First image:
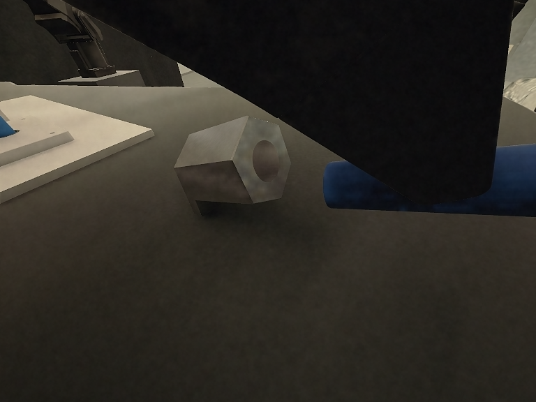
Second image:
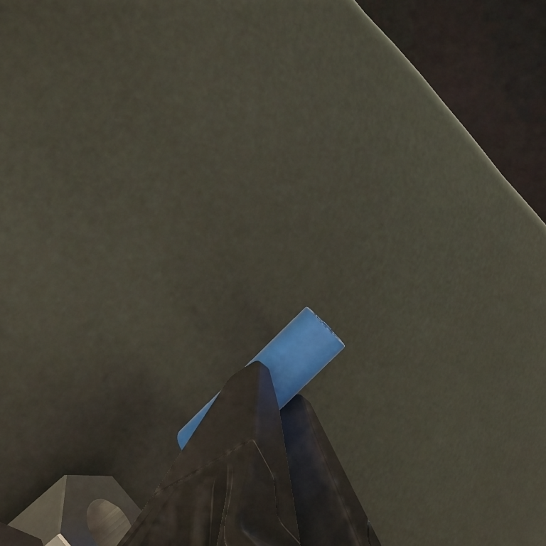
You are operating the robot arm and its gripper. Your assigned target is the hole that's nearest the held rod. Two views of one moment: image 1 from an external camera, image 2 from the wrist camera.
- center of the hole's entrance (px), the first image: (266, 161)
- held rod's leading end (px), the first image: (327, 185)
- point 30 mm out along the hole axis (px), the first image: (344, 153)
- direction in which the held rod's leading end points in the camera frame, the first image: [-0.82, -0.03, 0.58]
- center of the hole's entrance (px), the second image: (111, 528)
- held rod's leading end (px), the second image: (194, 454)
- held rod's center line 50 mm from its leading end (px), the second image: (324, 326)
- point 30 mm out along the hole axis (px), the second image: (198, 453)
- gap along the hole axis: 25.0 mm
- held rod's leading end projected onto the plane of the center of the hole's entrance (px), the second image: (127, 512)
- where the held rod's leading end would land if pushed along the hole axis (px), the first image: (266, 186)
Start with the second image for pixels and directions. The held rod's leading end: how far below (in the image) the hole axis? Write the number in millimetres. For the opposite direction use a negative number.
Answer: -0.5
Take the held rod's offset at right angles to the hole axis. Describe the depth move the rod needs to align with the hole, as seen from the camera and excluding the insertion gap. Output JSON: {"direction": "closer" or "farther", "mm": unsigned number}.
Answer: {"direction": "closer", "mm": 9.6}
